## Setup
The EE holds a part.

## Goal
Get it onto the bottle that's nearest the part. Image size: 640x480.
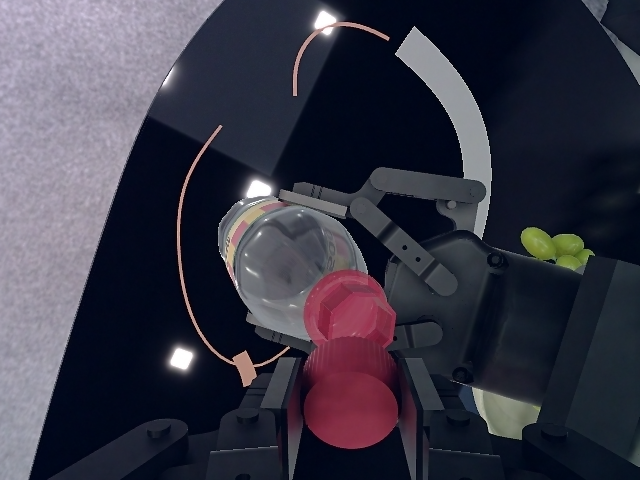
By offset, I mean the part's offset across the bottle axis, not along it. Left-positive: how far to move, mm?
-7.3 mm
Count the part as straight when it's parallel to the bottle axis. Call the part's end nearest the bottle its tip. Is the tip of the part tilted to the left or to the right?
The tip is tilted to the right.
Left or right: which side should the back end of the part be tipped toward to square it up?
Right
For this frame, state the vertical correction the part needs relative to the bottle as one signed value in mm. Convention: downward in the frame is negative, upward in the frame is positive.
+13.4 mm
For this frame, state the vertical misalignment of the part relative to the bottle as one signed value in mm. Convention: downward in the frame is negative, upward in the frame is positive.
-13.4 mm
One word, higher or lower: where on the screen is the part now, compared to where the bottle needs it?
lower
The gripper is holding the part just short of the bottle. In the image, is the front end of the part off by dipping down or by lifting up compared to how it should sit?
up
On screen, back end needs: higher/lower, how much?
Higher, 12.0°
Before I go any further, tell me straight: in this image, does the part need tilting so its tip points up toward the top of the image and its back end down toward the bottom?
No
